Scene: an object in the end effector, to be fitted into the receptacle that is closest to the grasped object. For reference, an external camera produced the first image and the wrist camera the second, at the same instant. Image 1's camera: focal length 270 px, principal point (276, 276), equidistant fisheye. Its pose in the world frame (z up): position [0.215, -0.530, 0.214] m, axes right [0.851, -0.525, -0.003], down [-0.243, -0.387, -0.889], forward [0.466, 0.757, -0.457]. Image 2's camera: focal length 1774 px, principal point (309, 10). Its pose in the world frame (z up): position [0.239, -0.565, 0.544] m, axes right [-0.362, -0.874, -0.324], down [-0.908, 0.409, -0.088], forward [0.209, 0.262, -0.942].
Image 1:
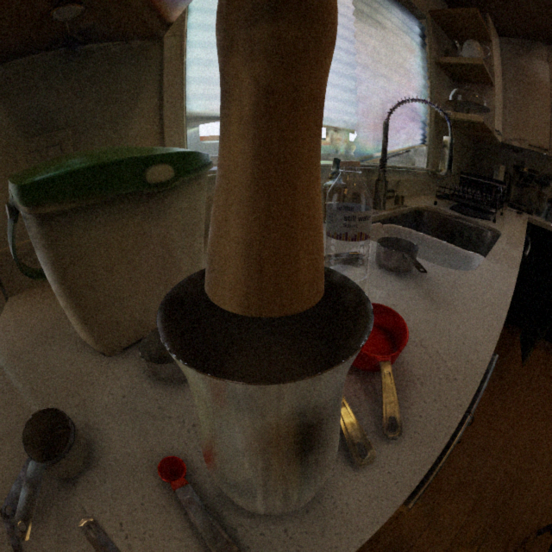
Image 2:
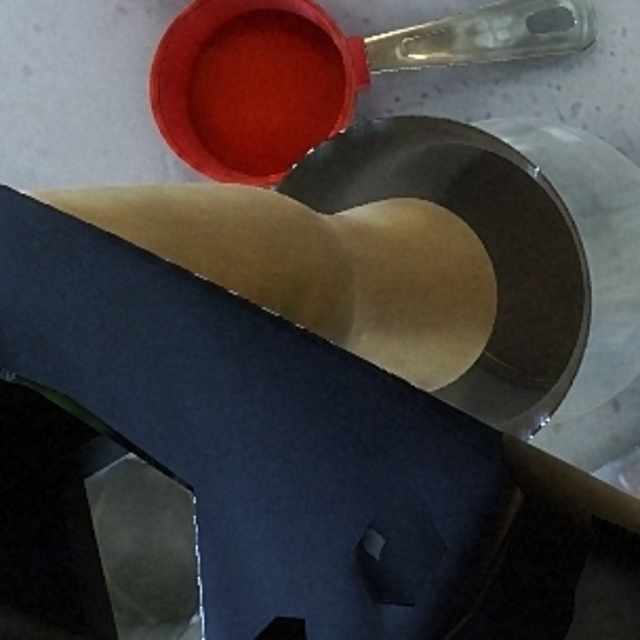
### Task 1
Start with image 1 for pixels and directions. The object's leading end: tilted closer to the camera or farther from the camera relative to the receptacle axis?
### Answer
Closer
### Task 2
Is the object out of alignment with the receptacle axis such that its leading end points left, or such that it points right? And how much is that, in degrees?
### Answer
3 deg left
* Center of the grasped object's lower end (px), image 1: (264, 288)
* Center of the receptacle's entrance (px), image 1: (264, 301)
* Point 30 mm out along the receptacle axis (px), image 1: (262, 222)
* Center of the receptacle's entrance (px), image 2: (413, 294)
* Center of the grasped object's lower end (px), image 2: (406, 295)
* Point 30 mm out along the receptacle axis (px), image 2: (374, 303)
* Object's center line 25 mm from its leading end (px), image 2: (367, 296)
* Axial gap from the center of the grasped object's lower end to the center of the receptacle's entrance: 5.7 mm
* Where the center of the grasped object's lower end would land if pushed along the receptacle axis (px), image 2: (412, 293)
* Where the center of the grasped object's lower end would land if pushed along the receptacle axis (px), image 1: (264, 301)
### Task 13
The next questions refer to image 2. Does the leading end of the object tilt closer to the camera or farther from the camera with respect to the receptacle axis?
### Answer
Closer
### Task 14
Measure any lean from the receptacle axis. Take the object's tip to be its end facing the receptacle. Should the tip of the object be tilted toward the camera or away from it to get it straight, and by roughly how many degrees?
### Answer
Away from the camera, 2°
